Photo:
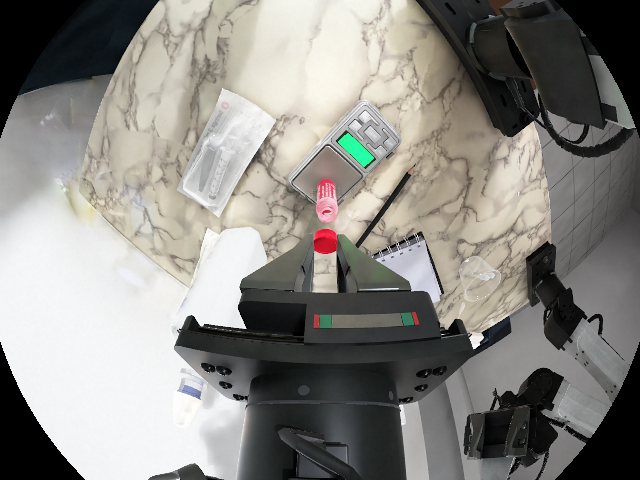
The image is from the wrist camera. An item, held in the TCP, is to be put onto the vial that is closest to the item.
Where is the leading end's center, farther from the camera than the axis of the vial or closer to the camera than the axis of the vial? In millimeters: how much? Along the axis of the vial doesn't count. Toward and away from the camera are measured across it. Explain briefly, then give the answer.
Leading end at [325, 236], vial at [327, 215]
Gap along the axis ≈ 35.3 mm
Pushed straight on, it lands at [325, 211]
Its miss has a component of 3.6 px closer to the camera
Scale that way ≈ 1.05 px/mm
Offset = 3.6 / 1.05 = 3.4 mm
Answer: 3.4 mm closer
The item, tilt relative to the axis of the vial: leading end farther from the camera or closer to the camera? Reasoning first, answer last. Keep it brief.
If it were straight, the item would be seen about 35° from end-on
It's seen about 49° from end-on
Its tail end leans 49 - 35 = 14° farther from the camera, so its leading end points closer to the camera
Answer: Closer
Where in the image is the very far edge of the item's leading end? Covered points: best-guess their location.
[325, 243]
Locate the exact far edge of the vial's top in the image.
[327, 223]
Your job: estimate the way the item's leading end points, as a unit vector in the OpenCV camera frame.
[0.01, -0.76, 0.65]
